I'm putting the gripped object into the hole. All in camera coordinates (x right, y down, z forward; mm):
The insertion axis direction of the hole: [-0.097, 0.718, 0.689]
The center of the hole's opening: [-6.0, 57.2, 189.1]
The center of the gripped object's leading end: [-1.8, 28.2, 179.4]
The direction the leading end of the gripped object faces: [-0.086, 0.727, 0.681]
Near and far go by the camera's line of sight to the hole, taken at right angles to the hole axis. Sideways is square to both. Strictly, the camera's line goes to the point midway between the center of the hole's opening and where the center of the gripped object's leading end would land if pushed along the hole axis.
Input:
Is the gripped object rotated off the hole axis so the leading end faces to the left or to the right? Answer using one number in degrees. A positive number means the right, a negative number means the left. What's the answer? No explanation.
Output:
1

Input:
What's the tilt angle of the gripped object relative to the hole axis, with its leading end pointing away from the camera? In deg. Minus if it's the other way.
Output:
-1

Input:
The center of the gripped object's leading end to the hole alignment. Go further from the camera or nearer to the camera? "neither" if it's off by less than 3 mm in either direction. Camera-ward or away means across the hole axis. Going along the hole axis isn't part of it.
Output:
nearer
